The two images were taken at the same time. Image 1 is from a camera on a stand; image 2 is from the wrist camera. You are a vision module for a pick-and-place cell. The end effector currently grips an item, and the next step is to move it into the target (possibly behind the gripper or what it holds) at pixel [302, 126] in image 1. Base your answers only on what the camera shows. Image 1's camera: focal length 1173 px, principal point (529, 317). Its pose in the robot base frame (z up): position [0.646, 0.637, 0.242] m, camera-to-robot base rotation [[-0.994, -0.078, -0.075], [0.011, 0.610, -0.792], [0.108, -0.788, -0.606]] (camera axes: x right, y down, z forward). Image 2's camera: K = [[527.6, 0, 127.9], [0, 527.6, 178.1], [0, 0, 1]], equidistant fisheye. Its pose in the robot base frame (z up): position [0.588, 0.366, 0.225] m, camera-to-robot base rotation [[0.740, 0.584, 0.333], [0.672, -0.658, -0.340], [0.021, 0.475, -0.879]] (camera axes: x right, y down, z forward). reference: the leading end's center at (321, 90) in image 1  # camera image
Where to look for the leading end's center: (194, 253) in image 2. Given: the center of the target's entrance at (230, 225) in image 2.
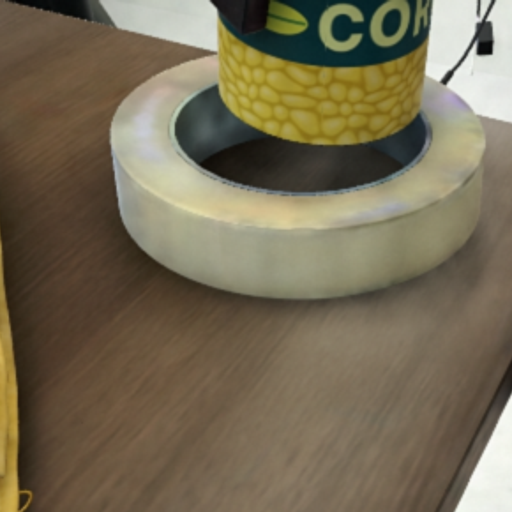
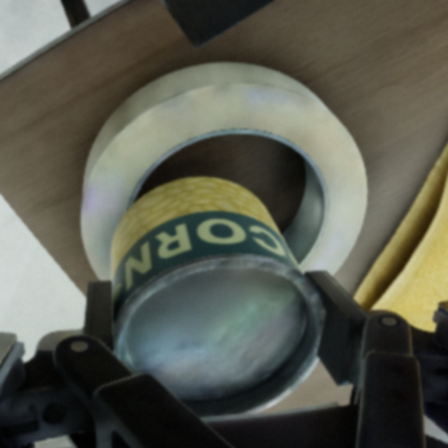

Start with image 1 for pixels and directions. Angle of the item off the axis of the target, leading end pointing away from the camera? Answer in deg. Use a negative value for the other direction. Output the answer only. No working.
+4
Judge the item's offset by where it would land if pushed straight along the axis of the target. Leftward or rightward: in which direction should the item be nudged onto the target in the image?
Leftward
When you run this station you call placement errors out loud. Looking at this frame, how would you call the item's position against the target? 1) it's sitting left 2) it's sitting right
2
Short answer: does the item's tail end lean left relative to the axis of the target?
no
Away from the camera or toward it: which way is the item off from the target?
away
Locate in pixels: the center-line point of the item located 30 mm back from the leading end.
(326, 4)
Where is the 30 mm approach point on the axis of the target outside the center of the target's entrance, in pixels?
(301, 36)
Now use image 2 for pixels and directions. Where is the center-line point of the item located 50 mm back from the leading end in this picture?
(217, 339)
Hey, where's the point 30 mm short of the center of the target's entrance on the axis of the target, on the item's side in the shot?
(246, 274)
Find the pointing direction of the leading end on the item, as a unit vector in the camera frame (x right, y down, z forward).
[-0.03, -0.40, 0.92]
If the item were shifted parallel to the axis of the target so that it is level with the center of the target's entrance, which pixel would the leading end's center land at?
(193, 245)
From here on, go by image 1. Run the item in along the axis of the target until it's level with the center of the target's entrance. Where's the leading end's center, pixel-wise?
(321, 103)
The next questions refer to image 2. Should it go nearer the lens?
Yes
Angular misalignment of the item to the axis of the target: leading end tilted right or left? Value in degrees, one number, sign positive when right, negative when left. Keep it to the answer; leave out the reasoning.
-2
